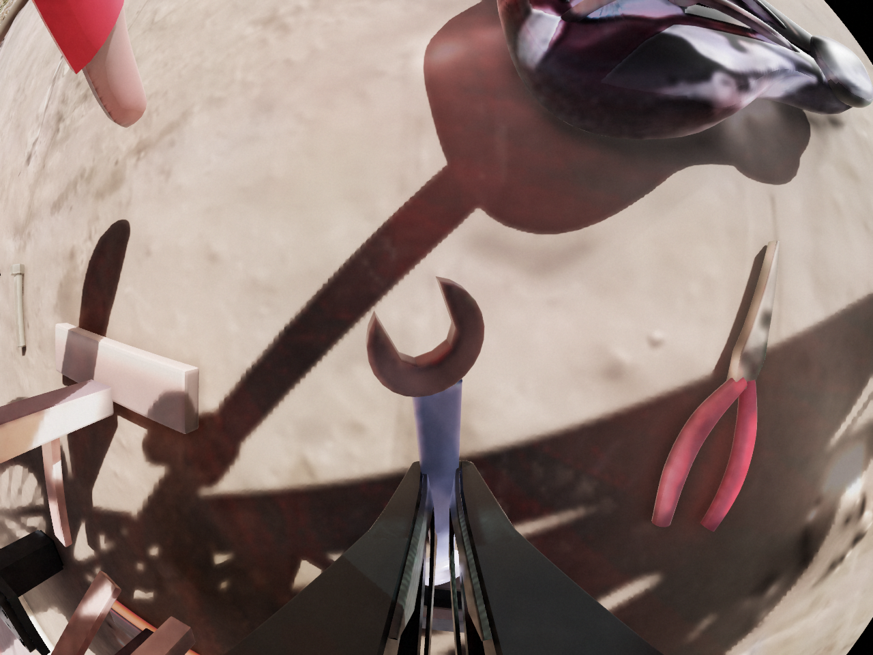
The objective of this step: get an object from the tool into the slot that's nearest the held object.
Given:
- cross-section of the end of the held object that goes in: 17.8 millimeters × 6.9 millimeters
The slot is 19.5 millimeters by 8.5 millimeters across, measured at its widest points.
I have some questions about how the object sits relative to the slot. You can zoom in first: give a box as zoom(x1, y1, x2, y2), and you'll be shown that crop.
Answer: zoom(400, 500, 530, 630)
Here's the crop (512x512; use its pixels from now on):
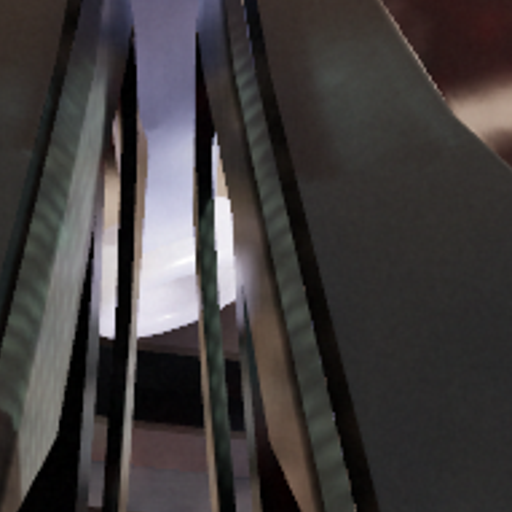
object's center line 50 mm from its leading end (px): (159, 75)
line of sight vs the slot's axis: 17°
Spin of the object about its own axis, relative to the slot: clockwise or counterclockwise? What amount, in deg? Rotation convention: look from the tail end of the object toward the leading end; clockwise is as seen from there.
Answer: counterclockwise, 29°
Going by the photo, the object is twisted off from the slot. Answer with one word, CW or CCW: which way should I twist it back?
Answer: CW
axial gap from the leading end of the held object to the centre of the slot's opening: 18 mm
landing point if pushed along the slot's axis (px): (171, 351)
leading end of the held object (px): (170, 299)
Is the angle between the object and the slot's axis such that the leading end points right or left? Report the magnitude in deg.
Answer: right, 1°
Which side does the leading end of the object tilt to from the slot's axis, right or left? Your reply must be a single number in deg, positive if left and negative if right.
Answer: -1
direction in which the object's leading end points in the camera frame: [0.03, 0.83, 0.55]
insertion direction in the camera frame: [0.02, 0.84, 0.54]
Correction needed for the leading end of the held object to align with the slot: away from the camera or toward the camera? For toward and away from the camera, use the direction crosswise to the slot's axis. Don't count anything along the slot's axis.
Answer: toward
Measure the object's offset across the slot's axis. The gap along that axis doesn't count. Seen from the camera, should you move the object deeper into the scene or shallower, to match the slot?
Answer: Shallower
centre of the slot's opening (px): (170, 388)
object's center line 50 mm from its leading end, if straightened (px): (166, 68)
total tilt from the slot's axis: 1°
